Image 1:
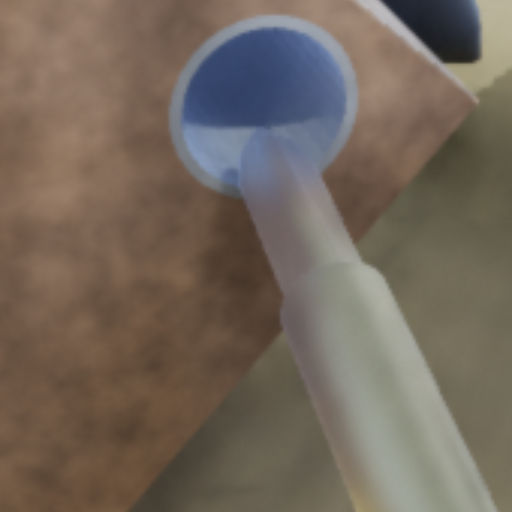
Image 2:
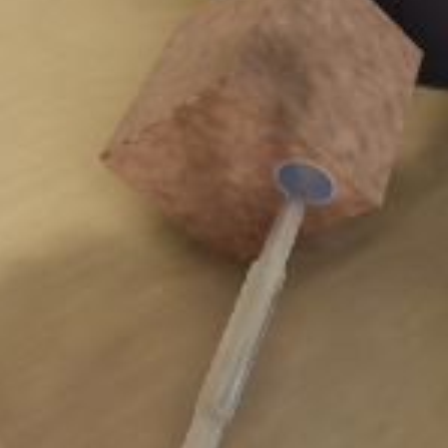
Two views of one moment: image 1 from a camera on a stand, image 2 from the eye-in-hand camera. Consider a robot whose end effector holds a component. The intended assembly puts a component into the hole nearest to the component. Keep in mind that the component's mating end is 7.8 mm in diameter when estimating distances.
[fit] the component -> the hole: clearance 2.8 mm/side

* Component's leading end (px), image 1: [258, 133]
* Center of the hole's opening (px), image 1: [265, 109]
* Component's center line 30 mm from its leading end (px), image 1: [369, 382]
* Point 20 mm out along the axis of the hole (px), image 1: [347, 224]
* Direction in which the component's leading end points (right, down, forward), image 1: [-0.25, -0.66, 0.71]
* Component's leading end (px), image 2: [300, 188]
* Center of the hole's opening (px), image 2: [304, 182]
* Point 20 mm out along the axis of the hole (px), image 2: [279, 250]
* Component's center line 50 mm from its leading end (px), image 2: [224, 385]
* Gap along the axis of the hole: 1 mm
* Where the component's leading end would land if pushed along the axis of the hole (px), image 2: [301, 185]
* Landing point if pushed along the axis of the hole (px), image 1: [255, 129]
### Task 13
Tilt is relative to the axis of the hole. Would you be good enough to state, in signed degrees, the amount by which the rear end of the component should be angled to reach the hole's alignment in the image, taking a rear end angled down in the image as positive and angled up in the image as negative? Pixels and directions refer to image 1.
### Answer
-9°
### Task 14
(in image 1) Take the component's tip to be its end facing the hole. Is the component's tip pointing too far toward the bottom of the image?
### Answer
No
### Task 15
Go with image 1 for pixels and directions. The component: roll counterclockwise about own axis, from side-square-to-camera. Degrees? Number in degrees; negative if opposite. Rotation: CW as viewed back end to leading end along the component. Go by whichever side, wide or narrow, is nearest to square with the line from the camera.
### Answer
35
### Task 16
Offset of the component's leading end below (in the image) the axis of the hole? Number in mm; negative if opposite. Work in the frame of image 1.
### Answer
2
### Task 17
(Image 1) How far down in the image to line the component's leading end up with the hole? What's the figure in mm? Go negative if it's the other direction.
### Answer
-2
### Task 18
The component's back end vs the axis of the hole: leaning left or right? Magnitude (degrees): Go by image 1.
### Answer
Left, 2°
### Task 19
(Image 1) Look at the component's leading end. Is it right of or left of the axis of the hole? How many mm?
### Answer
Left, 1 mm
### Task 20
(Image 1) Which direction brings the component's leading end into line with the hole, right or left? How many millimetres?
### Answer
Right, 1 mm
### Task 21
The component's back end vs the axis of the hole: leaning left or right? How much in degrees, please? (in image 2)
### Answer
Left, 1°
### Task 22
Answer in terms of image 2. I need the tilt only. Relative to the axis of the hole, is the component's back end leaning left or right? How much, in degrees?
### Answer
Left, 1°
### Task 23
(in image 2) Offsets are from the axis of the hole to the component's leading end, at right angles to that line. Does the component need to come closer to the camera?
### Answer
Yes.
